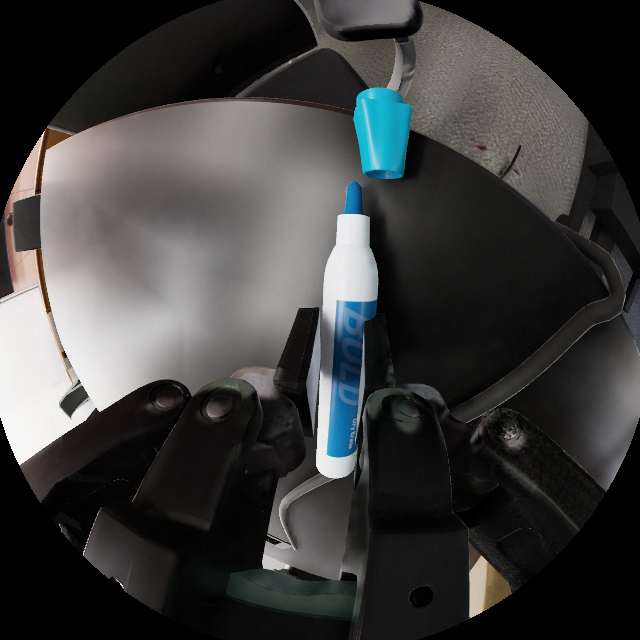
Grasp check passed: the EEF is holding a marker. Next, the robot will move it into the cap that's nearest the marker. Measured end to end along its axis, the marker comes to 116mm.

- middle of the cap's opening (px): (383, 174)
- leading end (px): (354, 181)
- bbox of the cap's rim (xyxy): [365, 170, 401, 178]
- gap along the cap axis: 2.0 mm
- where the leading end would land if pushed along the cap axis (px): (354, 176)
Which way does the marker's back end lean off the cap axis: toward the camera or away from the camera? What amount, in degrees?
toward, 7°
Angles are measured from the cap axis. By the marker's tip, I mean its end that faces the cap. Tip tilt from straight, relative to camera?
7° away from the camera.
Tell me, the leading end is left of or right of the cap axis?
left
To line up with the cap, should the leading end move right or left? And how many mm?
right, 9.0 mm
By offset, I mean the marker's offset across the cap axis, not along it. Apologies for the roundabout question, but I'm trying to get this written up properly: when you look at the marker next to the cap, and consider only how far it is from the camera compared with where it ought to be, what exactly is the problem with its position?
It's too far from the camera
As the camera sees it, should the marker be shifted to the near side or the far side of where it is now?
the near side
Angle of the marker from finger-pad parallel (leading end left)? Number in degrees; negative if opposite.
-2
